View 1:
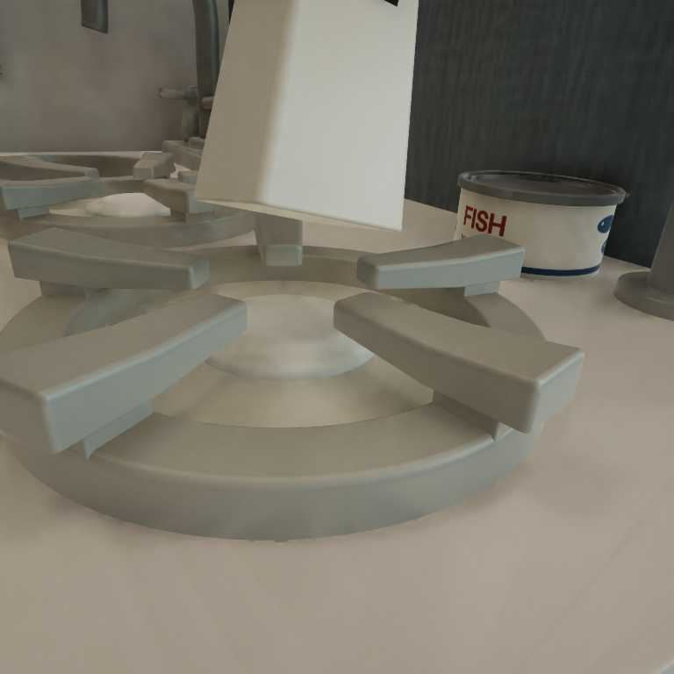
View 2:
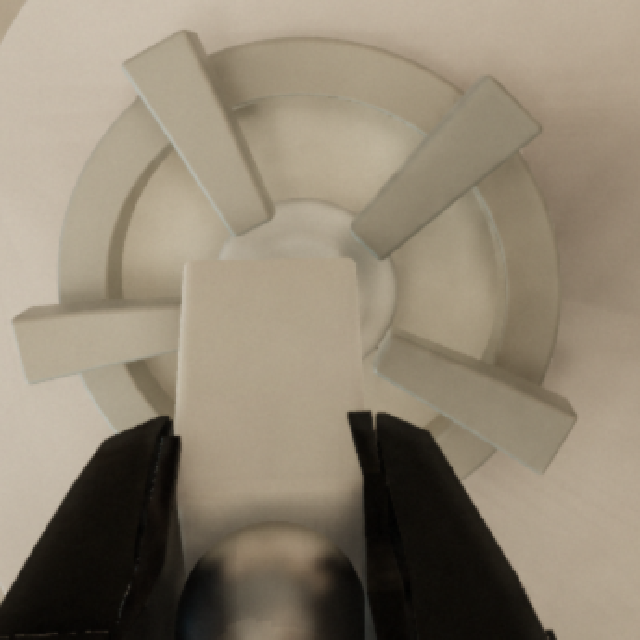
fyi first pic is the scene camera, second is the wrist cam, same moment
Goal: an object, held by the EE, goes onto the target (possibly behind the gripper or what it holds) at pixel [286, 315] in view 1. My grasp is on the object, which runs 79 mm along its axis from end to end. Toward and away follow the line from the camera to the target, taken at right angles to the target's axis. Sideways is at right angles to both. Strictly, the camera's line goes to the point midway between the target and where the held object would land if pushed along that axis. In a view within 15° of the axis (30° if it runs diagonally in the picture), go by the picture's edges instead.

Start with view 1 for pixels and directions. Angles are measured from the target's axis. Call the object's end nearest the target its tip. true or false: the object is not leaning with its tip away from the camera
true
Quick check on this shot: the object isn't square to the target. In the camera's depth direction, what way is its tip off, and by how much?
Toward the camera, 14.2°
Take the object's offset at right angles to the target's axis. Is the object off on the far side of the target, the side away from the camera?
No
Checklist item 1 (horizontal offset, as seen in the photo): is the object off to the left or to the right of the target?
Right
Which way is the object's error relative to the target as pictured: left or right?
Right
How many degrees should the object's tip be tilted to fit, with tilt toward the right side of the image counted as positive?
7.8°
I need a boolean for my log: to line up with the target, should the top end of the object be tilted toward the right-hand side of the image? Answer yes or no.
no
